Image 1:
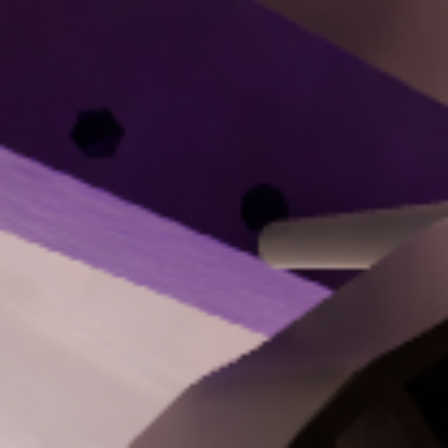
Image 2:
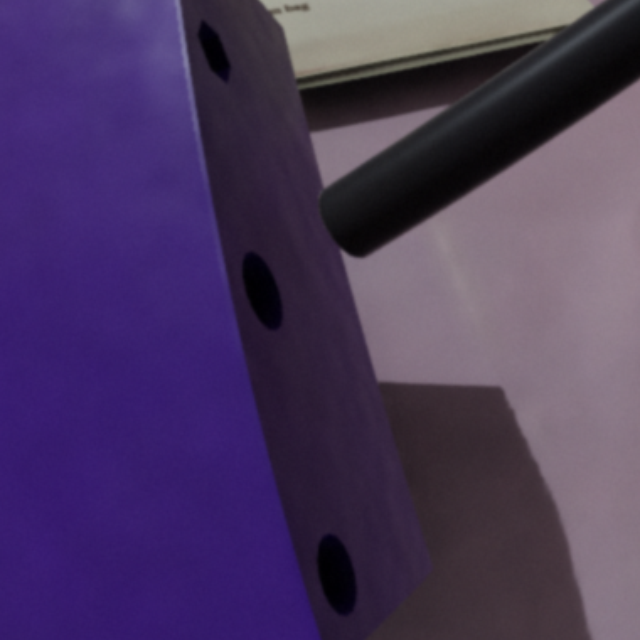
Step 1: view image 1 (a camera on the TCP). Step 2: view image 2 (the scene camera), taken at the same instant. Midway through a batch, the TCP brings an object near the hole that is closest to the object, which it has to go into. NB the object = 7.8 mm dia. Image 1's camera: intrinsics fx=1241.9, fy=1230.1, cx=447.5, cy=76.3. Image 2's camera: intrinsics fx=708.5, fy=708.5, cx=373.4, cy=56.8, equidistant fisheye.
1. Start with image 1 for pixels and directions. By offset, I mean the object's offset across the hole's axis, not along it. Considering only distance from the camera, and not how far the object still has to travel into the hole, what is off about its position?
It is too close to the camera
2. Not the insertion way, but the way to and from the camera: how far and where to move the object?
5.8 mm farther from the camera
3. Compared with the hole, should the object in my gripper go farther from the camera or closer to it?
It should go farther from the camera.
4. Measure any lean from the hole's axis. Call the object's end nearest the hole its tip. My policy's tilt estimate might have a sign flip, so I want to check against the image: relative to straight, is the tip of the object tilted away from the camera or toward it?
The tip is tilted away from the camera.
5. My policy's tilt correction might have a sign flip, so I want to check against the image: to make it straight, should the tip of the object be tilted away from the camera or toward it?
The tip should be tilted toward the camera.
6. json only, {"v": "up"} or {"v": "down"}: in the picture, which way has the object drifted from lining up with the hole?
{"v": "down"}
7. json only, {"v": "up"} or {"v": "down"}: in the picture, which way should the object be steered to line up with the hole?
{"v": "up"}
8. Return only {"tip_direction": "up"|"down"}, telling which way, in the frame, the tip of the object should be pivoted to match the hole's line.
{"tip_direction": "down"}
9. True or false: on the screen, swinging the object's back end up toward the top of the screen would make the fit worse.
False
